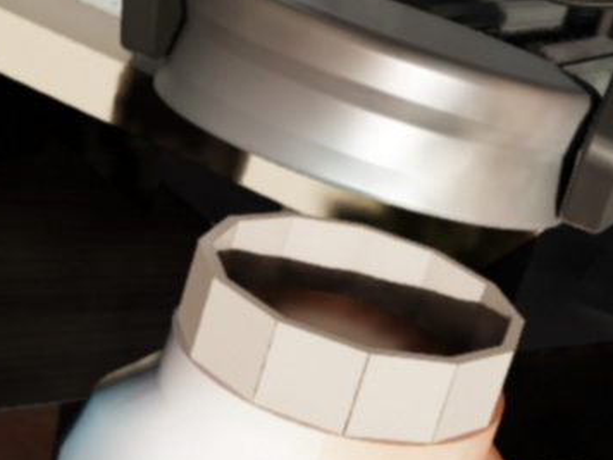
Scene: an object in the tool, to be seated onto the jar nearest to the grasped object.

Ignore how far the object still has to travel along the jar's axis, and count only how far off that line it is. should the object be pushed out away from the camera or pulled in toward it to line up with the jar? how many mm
pushed out away from the camera, 9 mm
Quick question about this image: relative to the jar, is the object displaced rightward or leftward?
It's displaced leftward.
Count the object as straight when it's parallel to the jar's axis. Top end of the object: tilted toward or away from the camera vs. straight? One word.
away
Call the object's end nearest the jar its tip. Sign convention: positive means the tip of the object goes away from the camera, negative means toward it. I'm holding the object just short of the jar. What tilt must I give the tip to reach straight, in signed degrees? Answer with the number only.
4.7
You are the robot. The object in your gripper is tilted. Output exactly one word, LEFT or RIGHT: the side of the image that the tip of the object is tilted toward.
LEFT
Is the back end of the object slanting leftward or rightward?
It slants rightward.
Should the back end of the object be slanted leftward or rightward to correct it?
It should be slanted leftward.
